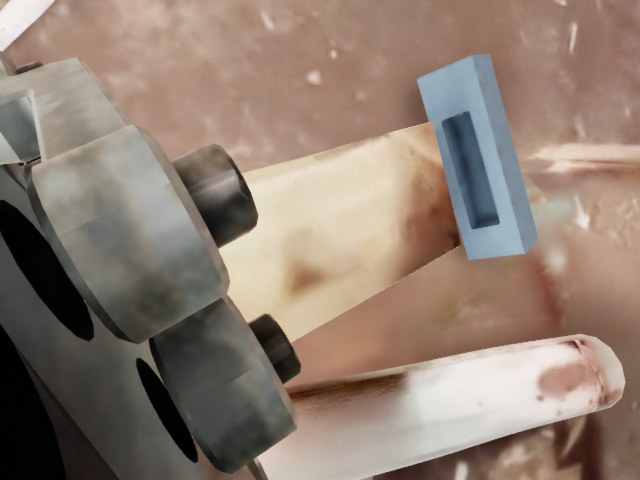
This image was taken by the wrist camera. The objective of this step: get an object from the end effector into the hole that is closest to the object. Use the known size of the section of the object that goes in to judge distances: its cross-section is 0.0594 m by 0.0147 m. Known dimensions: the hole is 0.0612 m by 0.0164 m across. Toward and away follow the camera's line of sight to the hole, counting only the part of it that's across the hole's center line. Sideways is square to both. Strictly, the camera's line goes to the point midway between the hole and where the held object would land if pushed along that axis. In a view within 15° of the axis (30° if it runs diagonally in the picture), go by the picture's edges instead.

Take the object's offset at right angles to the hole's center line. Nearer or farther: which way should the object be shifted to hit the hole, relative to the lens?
Nearer

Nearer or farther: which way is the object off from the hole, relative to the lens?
Farther

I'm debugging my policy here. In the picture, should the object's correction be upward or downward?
Downward

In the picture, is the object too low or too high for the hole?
It's too high in the picture.

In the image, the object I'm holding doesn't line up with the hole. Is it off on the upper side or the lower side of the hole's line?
upper

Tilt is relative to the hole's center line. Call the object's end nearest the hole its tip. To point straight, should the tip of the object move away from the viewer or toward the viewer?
away

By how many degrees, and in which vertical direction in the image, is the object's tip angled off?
4° down
